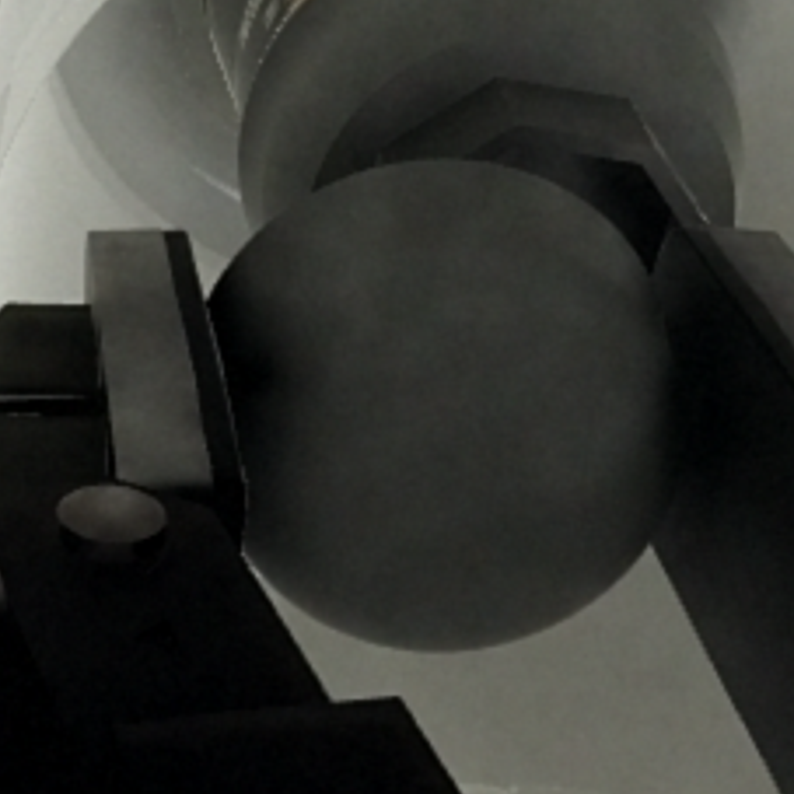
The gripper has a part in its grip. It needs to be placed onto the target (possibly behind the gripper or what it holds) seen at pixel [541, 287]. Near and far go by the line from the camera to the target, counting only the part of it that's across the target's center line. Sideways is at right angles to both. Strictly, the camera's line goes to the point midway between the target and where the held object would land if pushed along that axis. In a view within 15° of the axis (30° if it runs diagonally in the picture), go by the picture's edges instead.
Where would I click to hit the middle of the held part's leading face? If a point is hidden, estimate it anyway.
(426, 381)
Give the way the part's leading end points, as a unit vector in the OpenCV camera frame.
[-0.03, -0.39, 0.92]
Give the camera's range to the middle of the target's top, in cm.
18.5 cm
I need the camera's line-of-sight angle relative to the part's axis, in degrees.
29.7
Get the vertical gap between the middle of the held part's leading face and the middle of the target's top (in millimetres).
14
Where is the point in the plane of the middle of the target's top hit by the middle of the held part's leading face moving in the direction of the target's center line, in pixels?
(395, 279)
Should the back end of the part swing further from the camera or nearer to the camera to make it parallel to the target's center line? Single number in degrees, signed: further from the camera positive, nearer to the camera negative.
0.9
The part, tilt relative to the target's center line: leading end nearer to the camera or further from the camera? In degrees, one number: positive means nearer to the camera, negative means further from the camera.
-0.9
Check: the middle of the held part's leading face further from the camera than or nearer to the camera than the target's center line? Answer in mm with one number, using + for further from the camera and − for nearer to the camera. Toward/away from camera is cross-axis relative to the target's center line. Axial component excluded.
-4
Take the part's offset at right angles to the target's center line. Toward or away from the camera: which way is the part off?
Toward the camera
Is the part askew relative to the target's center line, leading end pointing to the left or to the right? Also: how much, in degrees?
1.9° left
